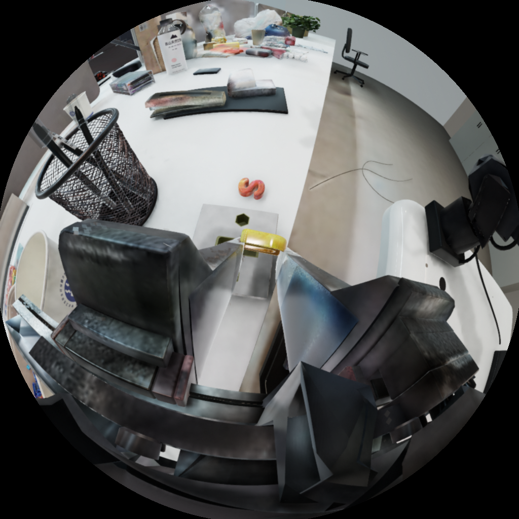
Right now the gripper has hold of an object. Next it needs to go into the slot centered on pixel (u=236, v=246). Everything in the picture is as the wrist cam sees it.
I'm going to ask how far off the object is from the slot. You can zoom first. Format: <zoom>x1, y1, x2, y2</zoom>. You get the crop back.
<zoom>180, 180, 340, 340</zoom>
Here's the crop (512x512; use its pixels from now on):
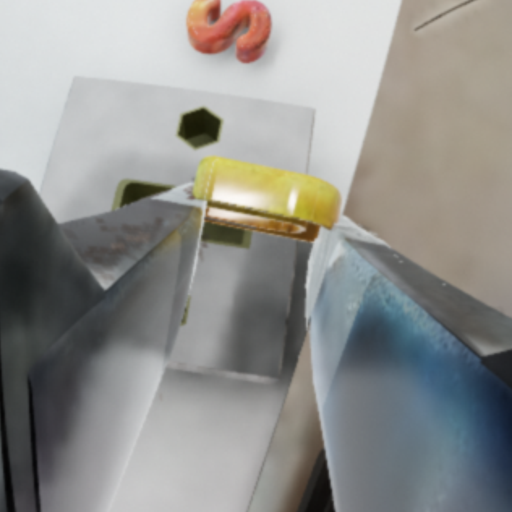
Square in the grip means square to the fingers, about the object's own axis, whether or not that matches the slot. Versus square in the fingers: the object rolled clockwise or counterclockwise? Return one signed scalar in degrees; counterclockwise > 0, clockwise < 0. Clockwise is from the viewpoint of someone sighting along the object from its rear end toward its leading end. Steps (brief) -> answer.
Across its leading end, its midline runs from [196, 200] to [320, 225]
Square in the fingers, that would run from [196, 201] to [320, 224]
So it's rolled about 0°
=> 0
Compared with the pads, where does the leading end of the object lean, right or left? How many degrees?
Right, 1 deg
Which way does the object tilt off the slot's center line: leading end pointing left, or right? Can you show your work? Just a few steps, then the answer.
Leading end at [258, 212]
20 mm back along its center line: [274, 189]
If it were straight, that would be at [266, 169]
The difference has a component of 6.6 px right
At about 6.64 px/mm, that's 6.6 / 6.64 = 1.0 mm
Its rear end leans asin(1.0 / 20) = 3° that way, so its leading end points left
=> Left
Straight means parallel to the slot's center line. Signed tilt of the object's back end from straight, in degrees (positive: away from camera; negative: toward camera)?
-9°
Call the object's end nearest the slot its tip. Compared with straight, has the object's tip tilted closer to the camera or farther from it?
Farther from the camera.
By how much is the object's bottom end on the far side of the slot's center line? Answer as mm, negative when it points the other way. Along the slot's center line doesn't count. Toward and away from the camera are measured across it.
-6.3
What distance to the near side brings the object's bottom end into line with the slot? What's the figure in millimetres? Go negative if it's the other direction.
-6.3
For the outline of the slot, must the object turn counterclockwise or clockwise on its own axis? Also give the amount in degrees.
Counterclockwise, 1 deg
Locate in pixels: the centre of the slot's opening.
[182, 212]
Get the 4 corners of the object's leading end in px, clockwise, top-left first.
[200, 182], [323, 206], [317, 243], [192, 219]
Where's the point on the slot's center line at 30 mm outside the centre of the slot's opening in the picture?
[170, 152]
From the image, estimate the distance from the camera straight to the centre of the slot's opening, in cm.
12.4 cm
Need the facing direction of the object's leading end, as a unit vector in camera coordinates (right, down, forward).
[-0.11, 0.11, 0.99]
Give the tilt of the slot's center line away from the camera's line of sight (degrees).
19 deg
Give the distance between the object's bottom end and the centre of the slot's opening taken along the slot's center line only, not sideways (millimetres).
16.2 mm
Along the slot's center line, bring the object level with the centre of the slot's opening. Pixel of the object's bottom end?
[254, 238]
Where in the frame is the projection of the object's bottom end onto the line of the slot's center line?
[176, 183]
